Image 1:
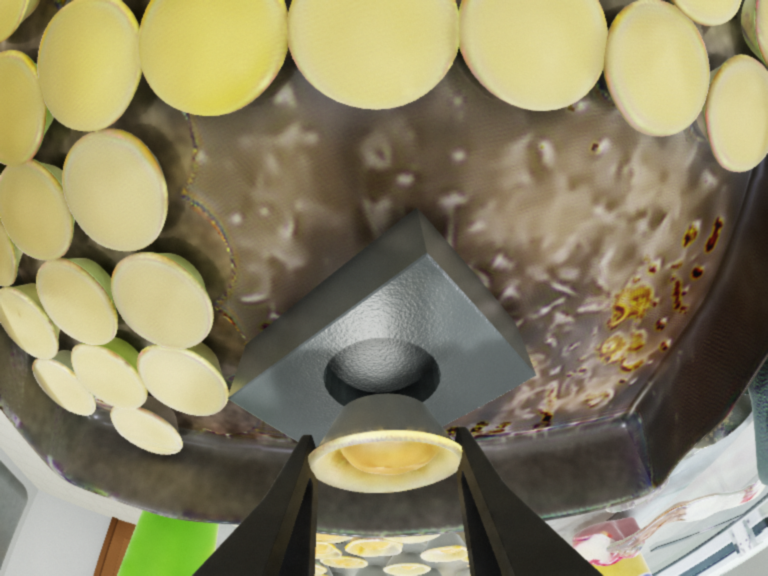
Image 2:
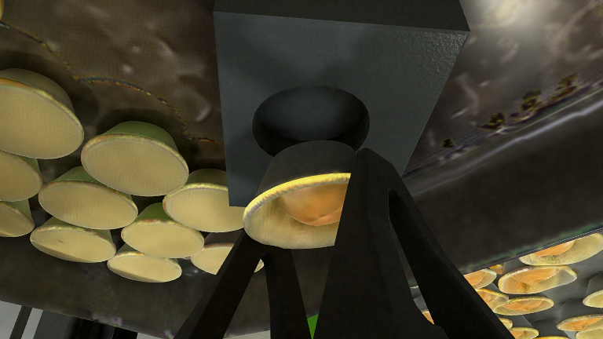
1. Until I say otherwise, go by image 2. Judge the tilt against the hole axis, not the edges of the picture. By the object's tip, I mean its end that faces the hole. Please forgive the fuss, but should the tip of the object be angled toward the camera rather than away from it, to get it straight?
No
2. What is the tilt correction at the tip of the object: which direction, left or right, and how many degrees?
Right, 7°
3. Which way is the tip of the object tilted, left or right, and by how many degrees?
Left, 7 degrees
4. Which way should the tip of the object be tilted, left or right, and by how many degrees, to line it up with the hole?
Right, 7 degrees
